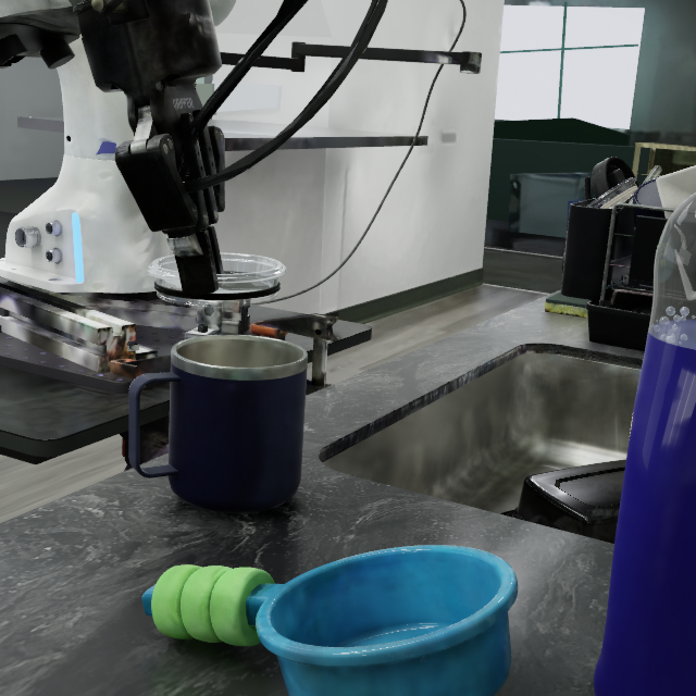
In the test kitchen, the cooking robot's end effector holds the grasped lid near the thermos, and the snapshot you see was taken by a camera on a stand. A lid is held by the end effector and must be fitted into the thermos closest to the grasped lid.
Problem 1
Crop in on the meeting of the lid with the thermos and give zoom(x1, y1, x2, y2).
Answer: zoom(70, 160, 340, 430)
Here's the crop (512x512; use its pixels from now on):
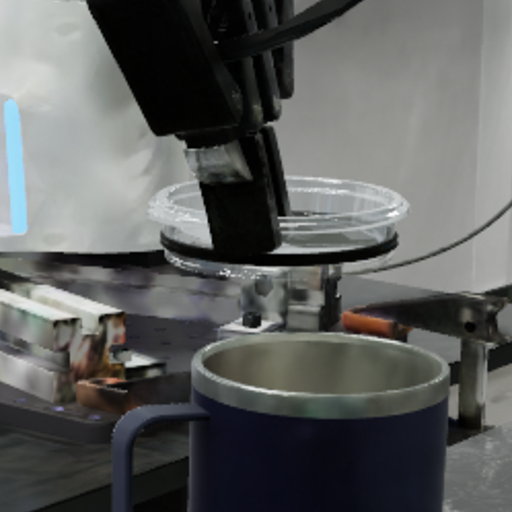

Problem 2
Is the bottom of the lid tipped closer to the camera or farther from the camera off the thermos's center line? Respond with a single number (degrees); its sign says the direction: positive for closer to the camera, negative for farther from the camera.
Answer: 0

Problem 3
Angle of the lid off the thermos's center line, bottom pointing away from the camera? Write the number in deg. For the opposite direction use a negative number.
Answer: 0

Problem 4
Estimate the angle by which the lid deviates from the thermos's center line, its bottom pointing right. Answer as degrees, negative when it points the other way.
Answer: 2

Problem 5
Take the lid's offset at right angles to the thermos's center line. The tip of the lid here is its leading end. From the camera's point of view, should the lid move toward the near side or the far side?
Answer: Toward the near side.

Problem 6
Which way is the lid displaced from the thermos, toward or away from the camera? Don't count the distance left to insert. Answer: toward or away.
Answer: away

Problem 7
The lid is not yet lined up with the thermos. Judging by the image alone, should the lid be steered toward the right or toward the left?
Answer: Toward the right

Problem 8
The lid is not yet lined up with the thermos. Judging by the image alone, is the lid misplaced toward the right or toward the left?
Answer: Toward the left

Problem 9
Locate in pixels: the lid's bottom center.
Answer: (279, 259)

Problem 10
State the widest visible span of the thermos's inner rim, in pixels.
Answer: 241 px

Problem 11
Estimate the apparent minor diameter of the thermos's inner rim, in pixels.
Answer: 60 px

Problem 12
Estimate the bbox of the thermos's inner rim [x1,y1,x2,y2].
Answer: [200, 333, 441, 393]

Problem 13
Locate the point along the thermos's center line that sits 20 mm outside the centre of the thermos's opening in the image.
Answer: (324, 305)

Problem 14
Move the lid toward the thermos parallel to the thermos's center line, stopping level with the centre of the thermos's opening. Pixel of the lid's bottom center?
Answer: (276, 350)
